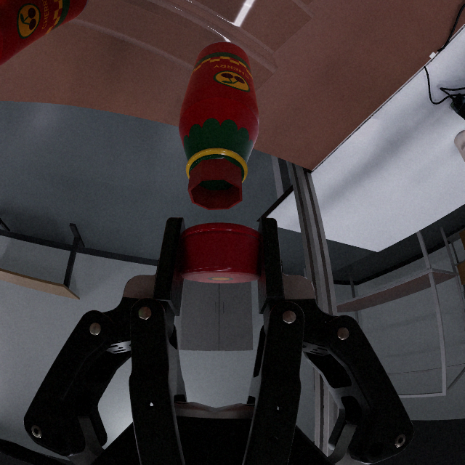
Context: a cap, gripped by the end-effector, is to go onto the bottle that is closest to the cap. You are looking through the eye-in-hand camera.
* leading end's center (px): (221, 236)
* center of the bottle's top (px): (215, 195)
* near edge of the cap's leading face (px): (222, 221)
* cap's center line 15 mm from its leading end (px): (220, 269)
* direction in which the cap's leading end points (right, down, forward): [0.00, -0.94, 0.33]
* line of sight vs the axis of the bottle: 54 degrees
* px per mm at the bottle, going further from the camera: 1.1
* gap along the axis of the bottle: 28.7 mm
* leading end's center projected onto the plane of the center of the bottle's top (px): (222, 185)
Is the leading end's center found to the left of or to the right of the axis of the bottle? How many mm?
right, 3.2 mm
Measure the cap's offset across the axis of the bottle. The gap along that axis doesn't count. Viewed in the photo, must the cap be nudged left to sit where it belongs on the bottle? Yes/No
Yes
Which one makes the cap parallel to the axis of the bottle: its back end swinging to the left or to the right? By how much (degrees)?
0 degrees
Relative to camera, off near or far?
Near
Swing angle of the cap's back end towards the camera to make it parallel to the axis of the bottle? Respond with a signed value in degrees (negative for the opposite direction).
8
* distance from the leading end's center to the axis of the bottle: 9.0 mm
